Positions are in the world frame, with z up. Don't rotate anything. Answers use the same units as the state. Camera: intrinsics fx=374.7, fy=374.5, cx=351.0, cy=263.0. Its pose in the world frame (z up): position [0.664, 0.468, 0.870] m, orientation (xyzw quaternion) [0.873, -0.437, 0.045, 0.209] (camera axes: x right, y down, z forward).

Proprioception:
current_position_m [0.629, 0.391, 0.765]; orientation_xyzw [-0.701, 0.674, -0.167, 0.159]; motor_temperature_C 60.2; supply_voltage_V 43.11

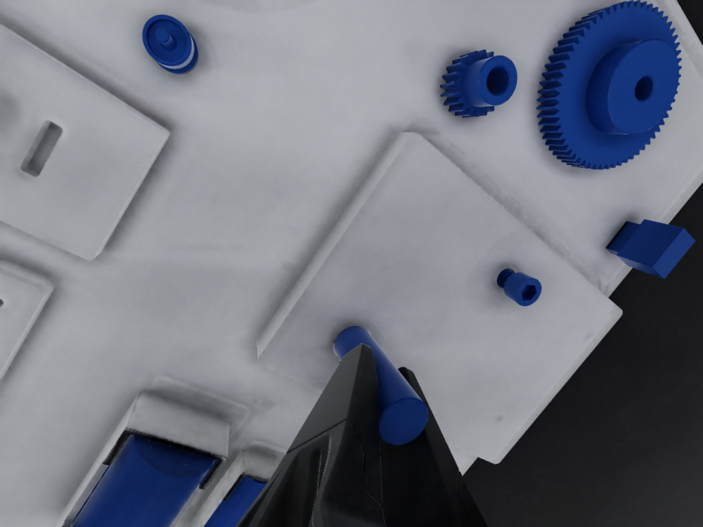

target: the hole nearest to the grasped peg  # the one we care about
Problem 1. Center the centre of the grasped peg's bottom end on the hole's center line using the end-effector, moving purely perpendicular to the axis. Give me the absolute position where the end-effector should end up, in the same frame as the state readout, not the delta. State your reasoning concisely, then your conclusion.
Now at [0.629, 0.391, 0.765]
Move by [-0.002, -0.003, 0.000]
x: 0.629 - 0.002 = 0.627
y: 0.391 - 0.003 = 0.388
z: 0.765 + 0.000 = 0.765
Answer: [0.627, 0.388, 0.765]
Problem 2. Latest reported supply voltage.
43.11 V
